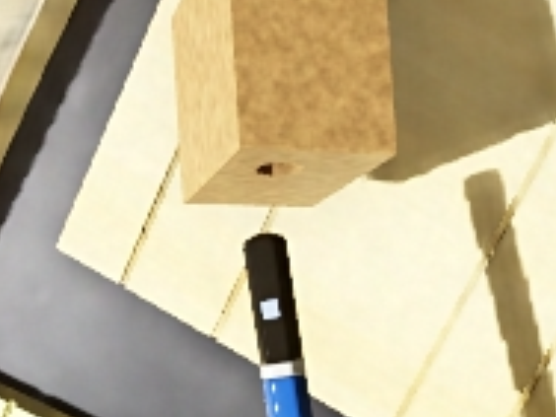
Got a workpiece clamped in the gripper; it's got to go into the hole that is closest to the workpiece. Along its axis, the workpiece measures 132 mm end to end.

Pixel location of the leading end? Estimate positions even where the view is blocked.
x=262, y=233
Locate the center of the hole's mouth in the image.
x=279, y=169
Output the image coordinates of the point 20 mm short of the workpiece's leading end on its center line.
x=279, y=345
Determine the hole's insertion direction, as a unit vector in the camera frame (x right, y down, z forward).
[-0.06, -1.00, 0.03]
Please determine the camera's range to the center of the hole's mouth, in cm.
16.8 cm
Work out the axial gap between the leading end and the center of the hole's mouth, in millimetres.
11.6 mm
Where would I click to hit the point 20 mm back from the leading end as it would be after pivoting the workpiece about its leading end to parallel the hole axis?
x=269, y=346
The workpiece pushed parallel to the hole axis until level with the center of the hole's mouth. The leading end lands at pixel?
x=258, y=168
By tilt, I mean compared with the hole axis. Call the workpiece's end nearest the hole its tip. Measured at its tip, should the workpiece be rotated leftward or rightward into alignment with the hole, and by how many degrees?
Rightward, 4.9°
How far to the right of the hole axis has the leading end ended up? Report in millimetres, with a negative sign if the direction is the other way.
-3.6
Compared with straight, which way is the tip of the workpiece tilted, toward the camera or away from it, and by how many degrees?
Toward the camera, 5.5°
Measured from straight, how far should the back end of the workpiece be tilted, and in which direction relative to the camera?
5.5°, toward the camera
